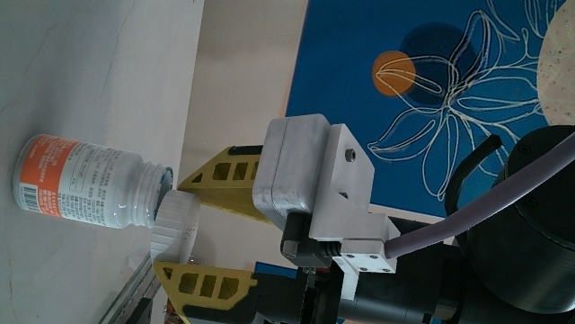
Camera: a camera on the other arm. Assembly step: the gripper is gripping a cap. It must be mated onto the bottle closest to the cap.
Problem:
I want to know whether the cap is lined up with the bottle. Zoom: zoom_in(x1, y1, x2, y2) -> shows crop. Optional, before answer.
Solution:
zoom_in(30, 104, 250, 324)
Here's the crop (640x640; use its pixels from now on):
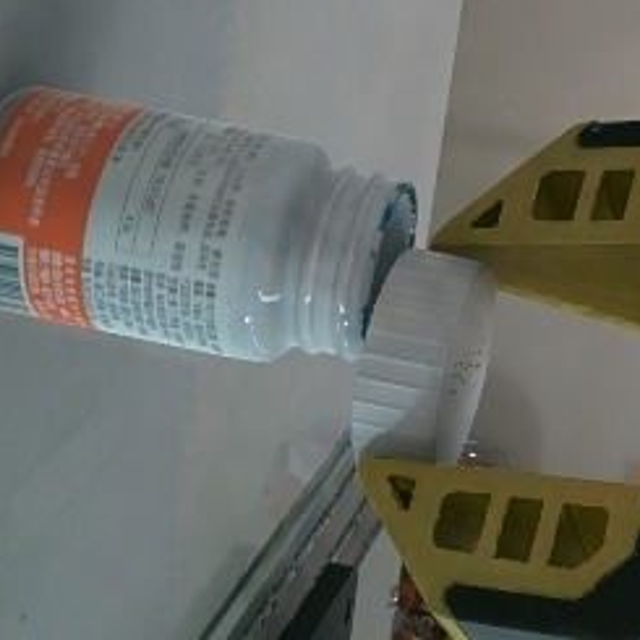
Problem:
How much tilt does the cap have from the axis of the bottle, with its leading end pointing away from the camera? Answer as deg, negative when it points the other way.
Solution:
2
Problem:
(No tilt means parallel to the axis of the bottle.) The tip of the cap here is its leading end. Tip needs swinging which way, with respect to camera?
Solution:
Toward the camera.
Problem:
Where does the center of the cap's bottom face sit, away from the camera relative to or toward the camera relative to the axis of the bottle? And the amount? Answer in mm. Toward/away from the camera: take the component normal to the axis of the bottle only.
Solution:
Hard to tell from this view: somewhere between 12.0 mm toward and 1.0 mm toward. A closer look or another angle would help.
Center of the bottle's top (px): (392,271)
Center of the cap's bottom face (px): (388,356)
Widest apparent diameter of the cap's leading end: 226 px
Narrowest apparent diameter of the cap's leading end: 53 px
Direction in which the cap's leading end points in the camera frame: [-0.98, -0.19, 0.05]
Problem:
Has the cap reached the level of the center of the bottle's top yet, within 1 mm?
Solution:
No
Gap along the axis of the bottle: 4.1 mm
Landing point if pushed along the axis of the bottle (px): (367,352)
